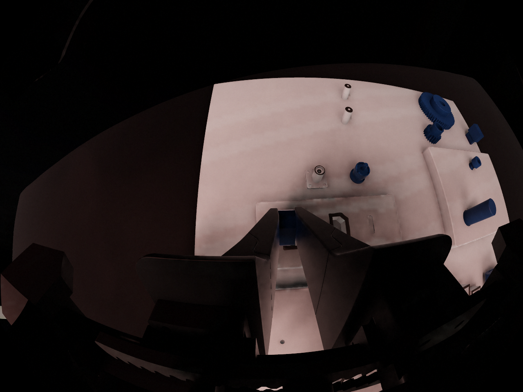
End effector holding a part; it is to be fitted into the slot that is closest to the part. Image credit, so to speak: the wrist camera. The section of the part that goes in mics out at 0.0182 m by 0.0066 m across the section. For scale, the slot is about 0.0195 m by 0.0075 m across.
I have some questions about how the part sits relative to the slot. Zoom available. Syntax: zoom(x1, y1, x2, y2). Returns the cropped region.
zoom(220, 170, 320, 270)
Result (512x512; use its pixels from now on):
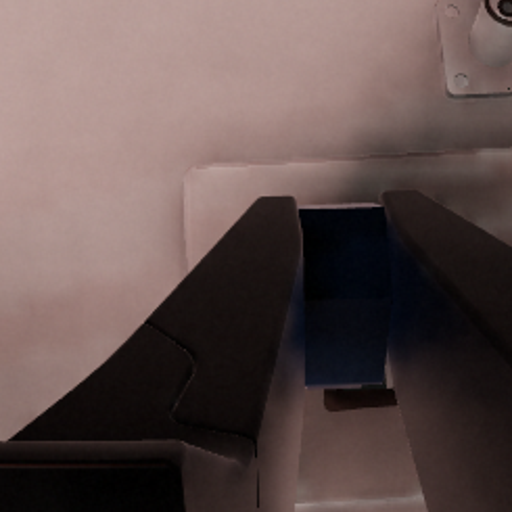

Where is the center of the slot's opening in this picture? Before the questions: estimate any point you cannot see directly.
(363, 321)

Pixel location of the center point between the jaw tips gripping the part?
(327, 239)

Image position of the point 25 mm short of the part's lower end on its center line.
(344, 255)

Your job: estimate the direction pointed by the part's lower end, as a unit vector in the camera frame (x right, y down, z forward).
[0.05, 0.42, 0.91]

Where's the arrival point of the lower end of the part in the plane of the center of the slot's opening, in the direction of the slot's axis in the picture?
(325, 338)

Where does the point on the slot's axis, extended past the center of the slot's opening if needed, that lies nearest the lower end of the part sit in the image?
(373, 297)

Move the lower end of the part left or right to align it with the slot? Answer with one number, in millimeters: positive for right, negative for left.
5.4

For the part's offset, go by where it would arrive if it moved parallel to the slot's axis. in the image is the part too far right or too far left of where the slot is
too far left

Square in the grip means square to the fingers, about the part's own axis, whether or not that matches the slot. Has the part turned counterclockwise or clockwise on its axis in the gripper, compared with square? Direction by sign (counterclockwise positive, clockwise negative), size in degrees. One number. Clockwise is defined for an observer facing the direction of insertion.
-1

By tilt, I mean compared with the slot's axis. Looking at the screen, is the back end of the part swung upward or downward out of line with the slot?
upward

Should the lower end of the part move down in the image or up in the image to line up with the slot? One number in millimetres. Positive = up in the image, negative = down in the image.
2.2

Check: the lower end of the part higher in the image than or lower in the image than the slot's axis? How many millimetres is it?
lower, 2.2 mm
